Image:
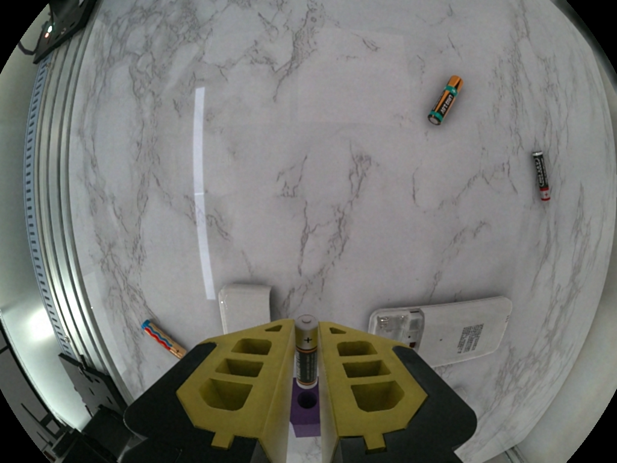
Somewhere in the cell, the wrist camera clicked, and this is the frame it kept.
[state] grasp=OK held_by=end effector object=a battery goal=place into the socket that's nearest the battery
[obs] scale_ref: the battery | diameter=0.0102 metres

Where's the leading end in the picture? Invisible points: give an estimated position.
(307, 381)
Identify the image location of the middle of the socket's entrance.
(307, 399)
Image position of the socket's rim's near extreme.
(307, 408)
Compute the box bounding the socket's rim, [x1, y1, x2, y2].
[297, 390, 317, 408]
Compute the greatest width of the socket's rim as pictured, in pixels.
20
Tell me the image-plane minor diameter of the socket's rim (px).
18
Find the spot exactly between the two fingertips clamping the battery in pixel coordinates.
(306, 324)
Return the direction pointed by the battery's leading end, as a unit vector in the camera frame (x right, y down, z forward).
[0.00, 0.93, 0.36]
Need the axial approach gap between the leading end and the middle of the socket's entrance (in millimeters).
21.1
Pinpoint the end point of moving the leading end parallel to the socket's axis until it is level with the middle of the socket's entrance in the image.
(307, 394)
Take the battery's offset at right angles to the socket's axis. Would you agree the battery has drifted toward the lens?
No
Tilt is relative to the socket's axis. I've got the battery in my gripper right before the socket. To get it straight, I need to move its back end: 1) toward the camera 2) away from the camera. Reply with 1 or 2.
1
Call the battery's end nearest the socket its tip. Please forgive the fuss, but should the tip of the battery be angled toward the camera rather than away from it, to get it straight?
No
